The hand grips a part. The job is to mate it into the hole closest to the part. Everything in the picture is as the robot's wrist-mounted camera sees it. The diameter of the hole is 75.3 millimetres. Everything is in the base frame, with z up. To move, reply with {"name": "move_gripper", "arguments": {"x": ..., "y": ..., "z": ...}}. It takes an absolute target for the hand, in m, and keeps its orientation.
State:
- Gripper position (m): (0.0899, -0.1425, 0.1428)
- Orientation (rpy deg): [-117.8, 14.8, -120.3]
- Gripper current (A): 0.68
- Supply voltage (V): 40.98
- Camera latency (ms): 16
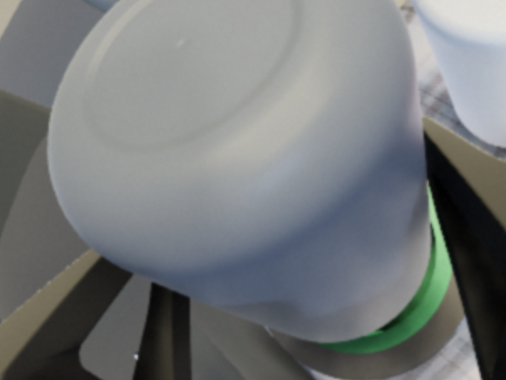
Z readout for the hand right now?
0.1428 m

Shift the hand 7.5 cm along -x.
{"name": "move_gripper", "arguments": {"x": 0.0149, "y": -0.1425, "z": 0.1428}}

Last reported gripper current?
0.68 A
